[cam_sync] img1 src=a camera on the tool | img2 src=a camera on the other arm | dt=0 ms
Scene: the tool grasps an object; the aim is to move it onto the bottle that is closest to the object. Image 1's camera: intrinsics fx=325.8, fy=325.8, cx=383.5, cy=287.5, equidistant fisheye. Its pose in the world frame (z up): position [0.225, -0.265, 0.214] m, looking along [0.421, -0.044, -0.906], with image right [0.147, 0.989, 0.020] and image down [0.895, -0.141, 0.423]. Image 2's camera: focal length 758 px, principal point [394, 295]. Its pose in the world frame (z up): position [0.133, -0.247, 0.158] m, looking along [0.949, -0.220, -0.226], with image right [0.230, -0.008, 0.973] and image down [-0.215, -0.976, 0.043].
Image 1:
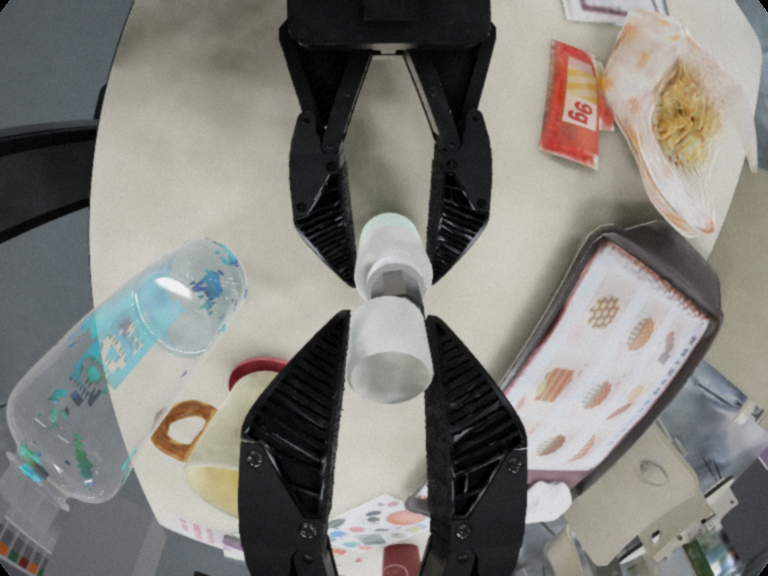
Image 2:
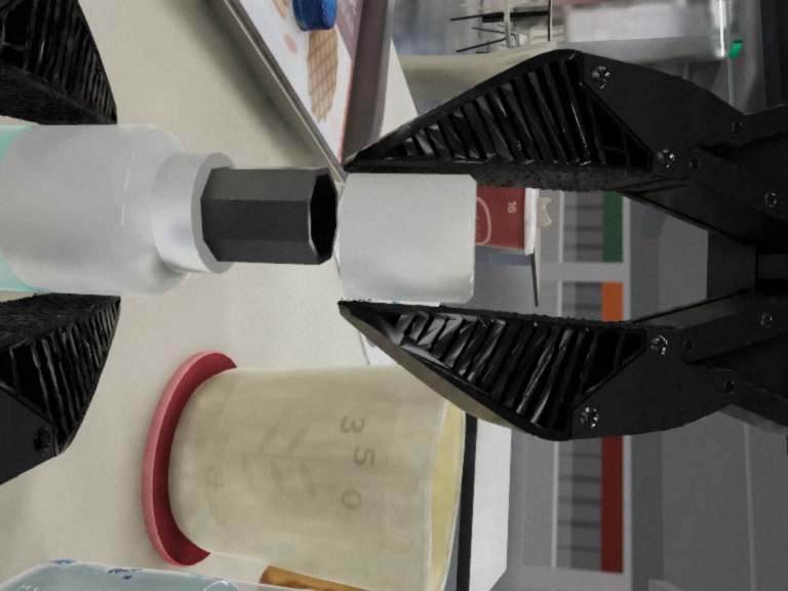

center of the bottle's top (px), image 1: [398, 318]
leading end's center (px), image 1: [387, 326]
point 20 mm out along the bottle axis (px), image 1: [402, 348]
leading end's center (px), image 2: [351, 236]
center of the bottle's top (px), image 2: [323, 215]
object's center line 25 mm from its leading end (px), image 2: [467, 239]
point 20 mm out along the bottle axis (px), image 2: [414, 217]
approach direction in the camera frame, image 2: [-0.97, -0.04, 0.23]
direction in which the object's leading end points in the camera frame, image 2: [-0.99, -0.03, 0.12]
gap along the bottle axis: 6.2 mm
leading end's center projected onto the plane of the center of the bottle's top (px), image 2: [323, 236]
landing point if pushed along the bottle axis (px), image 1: [387, 318]
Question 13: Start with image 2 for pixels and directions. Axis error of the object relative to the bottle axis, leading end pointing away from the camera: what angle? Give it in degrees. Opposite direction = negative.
-6
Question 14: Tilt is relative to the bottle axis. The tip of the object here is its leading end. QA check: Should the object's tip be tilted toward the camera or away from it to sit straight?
The tip should be tilted 6° away from the camera.
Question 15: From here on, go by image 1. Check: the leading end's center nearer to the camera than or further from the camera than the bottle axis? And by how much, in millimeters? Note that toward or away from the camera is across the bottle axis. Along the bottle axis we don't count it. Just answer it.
nearer, 0.5 mm
